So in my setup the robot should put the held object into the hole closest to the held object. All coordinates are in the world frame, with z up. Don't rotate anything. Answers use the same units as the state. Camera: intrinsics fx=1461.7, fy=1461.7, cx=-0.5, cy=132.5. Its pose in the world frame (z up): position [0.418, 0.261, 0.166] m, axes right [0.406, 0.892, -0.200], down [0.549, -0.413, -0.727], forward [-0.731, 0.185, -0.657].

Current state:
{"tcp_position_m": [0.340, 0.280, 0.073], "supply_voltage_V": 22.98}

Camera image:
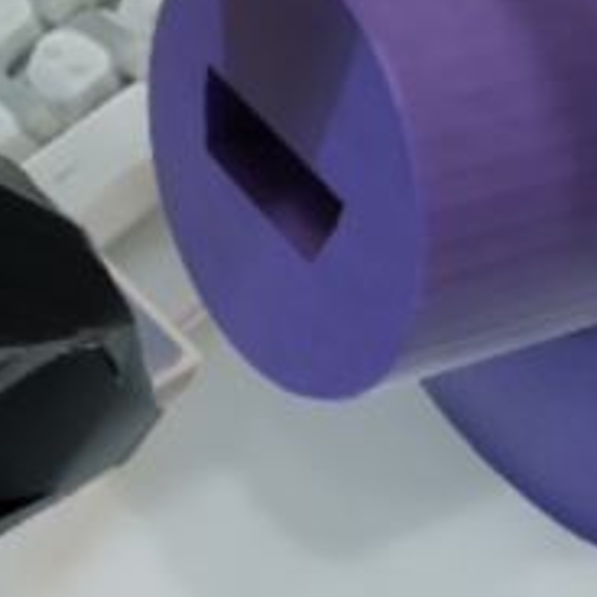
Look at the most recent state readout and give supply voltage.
22.98 V
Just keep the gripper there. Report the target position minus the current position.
[0.000, 0.000, 0.000]
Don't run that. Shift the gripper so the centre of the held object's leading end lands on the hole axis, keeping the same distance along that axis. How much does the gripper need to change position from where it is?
[-0.014, 0.000, -0.001]
